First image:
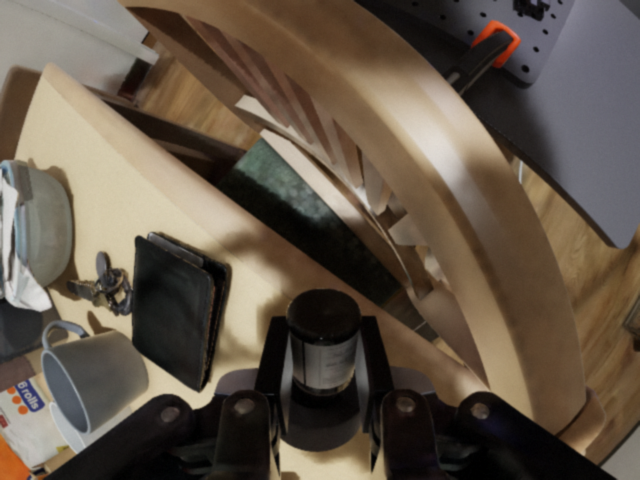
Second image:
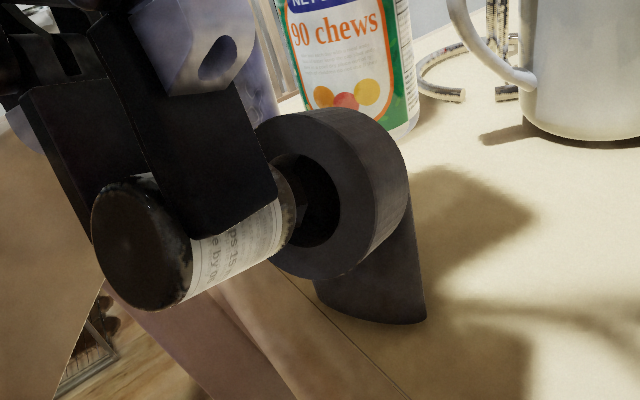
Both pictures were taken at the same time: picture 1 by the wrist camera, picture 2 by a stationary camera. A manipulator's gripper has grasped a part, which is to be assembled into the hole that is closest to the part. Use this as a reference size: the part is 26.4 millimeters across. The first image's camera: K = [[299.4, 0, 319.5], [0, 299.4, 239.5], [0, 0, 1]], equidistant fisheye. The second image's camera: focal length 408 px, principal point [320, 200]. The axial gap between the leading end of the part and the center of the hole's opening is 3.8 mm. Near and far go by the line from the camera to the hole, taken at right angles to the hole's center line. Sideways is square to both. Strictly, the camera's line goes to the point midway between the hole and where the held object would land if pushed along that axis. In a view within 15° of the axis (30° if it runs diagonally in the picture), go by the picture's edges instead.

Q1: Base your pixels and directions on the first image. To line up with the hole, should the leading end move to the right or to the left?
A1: Left
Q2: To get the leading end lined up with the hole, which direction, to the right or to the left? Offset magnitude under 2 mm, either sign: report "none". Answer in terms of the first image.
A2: Left
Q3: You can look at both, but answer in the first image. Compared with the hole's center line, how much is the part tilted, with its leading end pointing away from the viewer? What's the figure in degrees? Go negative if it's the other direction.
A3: 4
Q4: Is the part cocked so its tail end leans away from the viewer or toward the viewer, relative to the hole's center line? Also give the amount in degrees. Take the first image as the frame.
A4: 4° toward
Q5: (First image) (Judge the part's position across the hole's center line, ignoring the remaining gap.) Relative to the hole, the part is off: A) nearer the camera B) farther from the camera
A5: A
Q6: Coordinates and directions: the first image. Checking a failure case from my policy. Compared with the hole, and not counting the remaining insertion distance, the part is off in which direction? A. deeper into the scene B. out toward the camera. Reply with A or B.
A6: B
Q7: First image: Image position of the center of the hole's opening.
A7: [316, 384]
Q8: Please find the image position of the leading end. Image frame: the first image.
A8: [321, 383]
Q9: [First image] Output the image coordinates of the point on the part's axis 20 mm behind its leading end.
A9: [322, 356]
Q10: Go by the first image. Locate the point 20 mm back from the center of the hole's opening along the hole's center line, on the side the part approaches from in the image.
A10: [316, 355]
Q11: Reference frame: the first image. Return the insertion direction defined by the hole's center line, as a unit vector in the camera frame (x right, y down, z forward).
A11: [-0.01, 0.90, 0.43]
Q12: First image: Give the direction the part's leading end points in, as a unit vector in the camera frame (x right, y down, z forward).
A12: [-0.01, 0.87, 0.49]
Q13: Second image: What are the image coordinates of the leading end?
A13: [279, 199]
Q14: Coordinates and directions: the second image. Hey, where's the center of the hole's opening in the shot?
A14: [296, 201]
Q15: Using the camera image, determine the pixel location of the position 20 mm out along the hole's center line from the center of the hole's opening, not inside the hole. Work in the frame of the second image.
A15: [251, 224]
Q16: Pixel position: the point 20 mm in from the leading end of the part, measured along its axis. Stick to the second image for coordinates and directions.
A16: [228, 216]
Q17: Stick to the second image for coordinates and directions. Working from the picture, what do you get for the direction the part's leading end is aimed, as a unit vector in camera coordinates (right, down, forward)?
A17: [0.53, -0.20, 0.83]
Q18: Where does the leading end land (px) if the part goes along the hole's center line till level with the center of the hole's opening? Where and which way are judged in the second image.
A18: [287, 195]
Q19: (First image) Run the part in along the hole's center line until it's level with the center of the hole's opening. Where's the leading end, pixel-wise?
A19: [321, 388]
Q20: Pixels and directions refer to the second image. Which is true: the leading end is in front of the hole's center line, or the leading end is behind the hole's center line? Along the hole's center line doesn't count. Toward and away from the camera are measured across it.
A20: Behind
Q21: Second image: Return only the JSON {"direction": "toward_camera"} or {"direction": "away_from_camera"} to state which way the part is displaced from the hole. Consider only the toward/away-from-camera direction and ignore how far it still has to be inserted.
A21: {"direction": "away_from_camera"}
